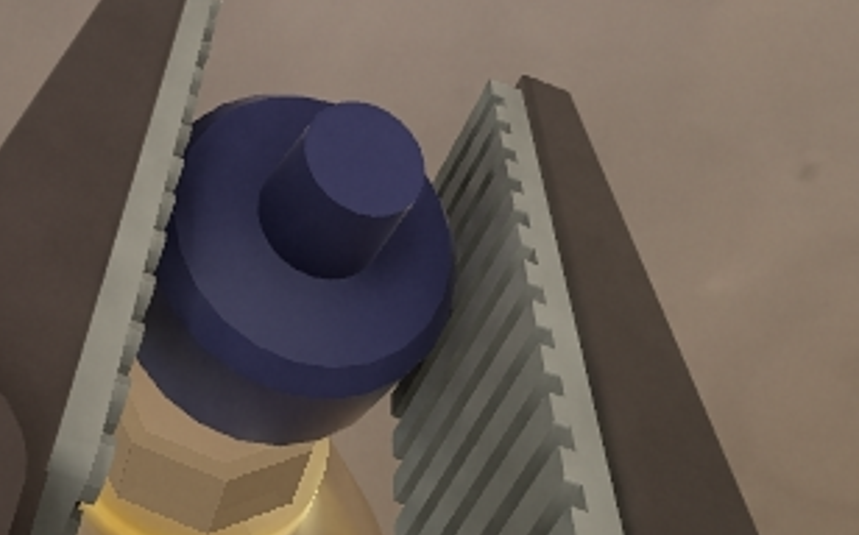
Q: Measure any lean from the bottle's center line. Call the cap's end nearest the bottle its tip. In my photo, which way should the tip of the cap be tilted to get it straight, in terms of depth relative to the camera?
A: Toward the camera
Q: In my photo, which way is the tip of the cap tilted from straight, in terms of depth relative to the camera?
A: Away from the camera
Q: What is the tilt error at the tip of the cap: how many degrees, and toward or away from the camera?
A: 15.5° away from the camera
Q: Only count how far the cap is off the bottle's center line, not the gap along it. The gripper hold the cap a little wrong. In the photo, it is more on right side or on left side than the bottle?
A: Right side
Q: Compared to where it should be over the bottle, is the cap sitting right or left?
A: right
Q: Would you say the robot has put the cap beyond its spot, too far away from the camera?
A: Yes
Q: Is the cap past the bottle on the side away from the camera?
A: Yes
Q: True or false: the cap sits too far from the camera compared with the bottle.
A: True
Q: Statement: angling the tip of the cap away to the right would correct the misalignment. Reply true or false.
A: true
